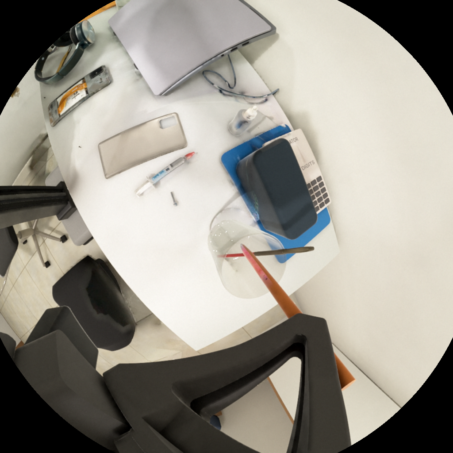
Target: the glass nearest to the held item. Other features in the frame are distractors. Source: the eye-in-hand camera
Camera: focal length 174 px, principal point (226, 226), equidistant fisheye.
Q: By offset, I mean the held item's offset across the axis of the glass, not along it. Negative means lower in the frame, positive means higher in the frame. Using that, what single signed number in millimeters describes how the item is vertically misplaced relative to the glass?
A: +30 mm
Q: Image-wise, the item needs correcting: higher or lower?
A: Lower
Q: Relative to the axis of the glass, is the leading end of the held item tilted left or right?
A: Right
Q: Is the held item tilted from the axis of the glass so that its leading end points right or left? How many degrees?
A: Right, 3.7°
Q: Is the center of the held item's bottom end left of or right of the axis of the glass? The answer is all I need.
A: Left
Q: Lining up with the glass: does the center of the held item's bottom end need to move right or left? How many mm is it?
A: Right, 18 mm
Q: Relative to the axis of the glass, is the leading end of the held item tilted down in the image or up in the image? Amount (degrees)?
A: Up, 3.0°
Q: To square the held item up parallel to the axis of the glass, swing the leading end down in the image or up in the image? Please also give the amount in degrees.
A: Down, 3.0°
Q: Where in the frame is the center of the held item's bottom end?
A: (241, 244)
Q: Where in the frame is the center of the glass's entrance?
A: (255, 268)
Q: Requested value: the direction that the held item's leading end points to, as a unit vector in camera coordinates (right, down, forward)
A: [-0.17, -0.23, 0.96]
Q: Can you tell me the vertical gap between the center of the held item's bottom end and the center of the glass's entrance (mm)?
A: 0 mm
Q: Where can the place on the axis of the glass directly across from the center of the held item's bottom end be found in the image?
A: (255, 268)
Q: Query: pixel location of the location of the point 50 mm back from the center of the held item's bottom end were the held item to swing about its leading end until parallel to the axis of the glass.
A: (260, 261)
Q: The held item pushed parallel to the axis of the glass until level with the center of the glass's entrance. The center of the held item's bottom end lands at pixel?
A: (241, 244)
